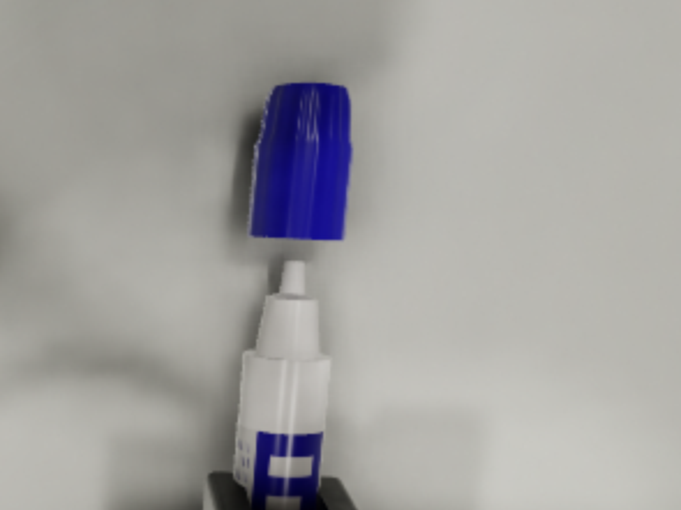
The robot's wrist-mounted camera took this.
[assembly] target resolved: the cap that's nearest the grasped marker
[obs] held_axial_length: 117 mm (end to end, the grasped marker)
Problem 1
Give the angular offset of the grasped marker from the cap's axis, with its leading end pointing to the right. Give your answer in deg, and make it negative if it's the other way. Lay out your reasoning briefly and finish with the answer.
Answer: Leading end at (294,261)
30 mm back along its center line: (281,410)
If it were straight, that would be at (280,410)
The difference has a component of 1.1 px to the right
At about 4.95 px/mm, that's 1.1 / 4.95 = 0.2 mm
Its rear end leans asin(0.2 / 30) = 0° that way
So: 0
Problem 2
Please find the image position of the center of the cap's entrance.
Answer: (295,238)
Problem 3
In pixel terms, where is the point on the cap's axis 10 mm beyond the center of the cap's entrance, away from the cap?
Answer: (290,291)
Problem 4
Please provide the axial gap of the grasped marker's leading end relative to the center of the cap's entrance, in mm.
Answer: 4.4 mm
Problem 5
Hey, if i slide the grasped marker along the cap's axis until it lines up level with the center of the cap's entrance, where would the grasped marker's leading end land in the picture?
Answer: (297,238)
